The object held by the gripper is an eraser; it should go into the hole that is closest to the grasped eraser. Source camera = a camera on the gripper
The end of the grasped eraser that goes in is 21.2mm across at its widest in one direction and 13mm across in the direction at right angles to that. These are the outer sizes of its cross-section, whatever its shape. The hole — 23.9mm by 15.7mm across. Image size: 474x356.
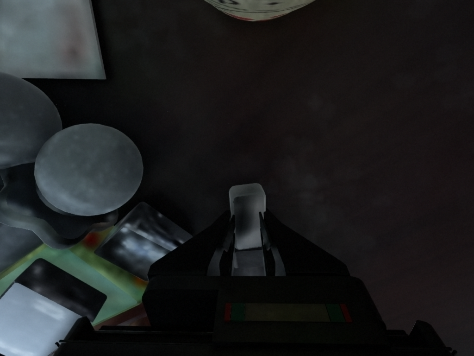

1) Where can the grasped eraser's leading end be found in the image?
x=248, y=242

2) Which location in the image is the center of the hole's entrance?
x=250, y=258

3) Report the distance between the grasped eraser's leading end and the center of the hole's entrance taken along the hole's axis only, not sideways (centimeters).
1.49 cm

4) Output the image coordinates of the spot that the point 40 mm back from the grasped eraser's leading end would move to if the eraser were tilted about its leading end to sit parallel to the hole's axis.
x=241, y=192

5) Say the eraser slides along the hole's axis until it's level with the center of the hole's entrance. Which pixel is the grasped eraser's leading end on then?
x=251, y=258

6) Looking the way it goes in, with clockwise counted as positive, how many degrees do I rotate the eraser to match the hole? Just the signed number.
+10

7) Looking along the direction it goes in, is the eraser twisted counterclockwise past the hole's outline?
Yes.

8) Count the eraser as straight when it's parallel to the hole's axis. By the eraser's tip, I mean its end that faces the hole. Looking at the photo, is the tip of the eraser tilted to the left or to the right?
To the left.

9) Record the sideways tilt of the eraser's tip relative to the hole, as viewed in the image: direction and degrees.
Left, 4°

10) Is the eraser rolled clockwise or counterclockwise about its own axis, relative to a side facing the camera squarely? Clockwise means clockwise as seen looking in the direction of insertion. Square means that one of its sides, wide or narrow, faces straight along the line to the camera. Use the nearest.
counterclockwise

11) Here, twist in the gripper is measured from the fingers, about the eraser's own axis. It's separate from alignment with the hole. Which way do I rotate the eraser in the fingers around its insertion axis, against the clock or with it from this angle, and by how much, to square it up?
With the clock, 10°

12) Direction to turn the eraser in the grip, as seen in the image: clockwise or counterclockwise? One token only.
clockwise
